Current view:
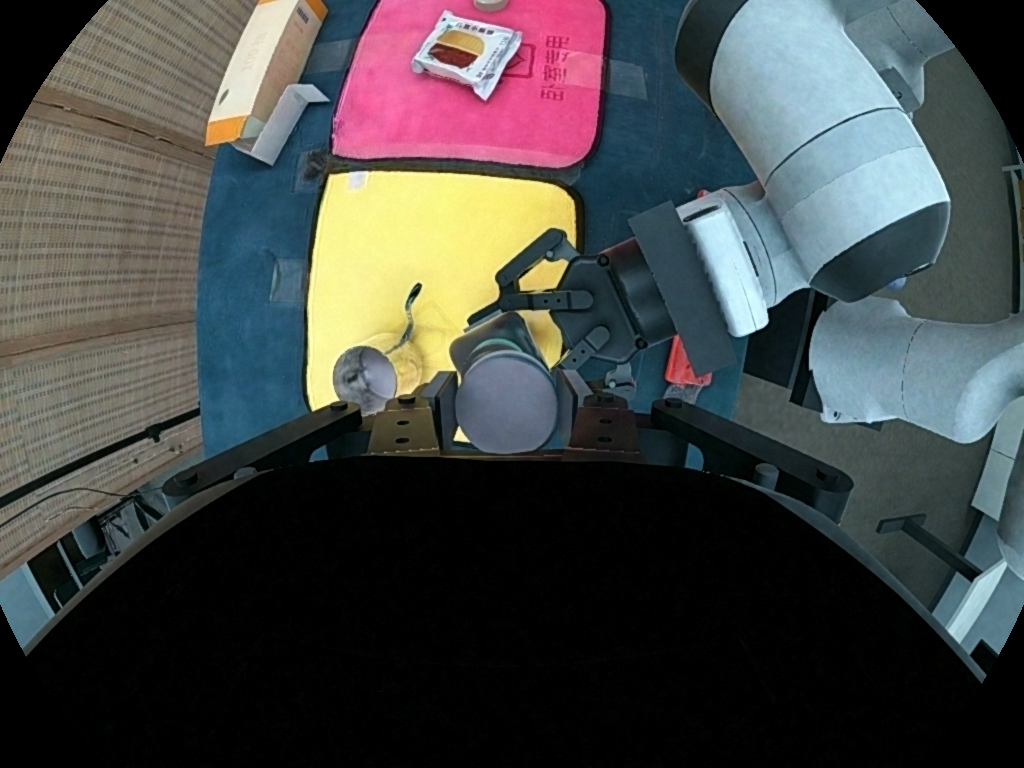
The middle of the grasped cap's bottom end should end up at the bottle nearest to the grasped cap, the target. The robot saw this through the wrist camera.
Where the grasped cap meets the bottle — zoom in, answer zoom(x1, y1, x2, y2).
zoom(430, 310, 590, 470)
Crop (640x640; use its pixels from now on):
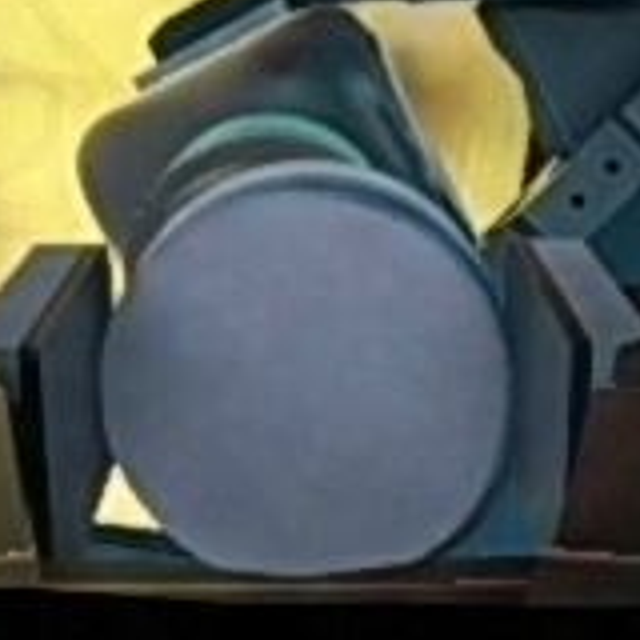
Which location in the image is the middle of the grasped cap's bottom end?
[310, 348]
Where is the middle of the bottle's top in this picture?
[254, 307]
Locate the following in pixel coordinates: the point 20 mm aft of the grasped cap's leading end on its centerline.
[308, 395]
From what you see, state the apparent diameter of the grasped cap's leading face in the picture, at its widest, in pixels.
378 px
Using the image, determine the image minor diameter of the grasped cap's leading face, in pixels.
367 px
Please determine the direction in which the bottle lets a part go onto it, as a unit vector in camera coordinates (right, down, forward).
[0.01, -0.21, 0.98]
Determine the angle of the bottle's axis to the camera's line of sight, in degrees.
13 degrees
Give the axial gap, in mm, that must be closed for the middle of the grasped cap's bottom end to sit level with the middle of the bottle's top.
Can't tell exactly from nearly end-on: roughly 15 to 35 mm. A look from the side would help.
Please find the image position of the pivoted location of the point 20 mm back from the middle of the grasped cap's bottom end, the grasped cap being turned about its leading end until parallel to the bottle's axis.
[306, 400]
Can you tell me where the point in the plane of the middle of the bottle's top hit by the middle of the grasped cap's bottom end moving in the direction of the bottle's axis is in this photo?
[315, 293]
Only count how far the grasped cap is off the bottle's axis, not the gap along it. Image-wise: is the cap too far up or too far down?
Too far up
